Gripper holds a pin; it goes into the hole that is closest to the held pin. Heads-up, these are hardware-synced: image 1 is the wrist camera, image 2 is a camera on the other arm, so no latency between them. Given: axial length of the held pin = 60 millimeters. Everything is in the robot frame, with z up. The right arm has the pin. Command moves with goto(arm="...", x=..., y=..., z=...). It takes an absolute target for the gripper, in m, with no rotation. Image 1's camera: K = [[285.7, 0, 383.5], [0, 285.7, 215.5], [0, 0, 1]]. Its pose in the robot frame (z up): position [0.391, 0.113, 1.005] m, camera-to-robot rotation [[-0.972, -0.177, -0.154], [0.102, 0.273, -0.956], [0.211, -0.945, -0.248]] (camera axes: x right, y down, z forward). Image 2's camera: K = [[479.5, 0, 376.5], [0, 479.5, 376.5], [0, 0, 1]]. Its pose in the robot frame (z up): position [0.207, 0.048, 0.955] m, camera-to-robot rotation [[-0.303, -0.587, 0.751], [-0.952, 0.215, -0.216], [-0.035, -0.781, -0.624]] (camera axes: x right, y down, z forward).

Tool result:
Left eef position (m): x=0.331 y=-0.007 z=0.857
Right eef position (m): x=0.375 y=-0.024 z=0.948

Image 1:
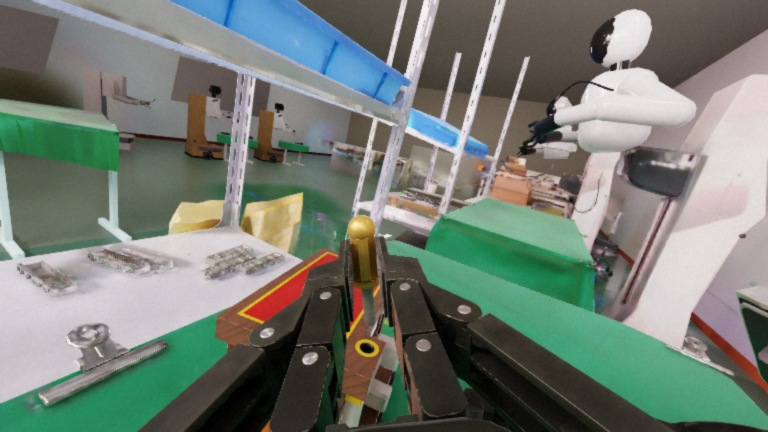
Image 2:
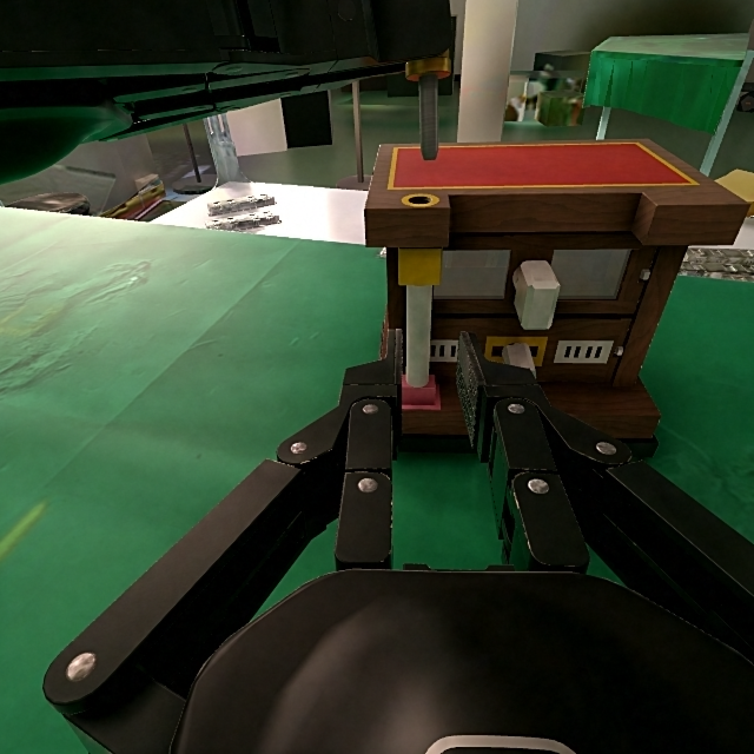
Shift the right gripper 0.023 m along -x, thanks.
goto(arm="right", x=0.352, y=-0.024, z=0.948)
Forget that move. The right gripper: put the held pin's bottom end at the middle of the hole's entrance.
goto(arm="right", x=0.374, y=-0.021, z=0.936)
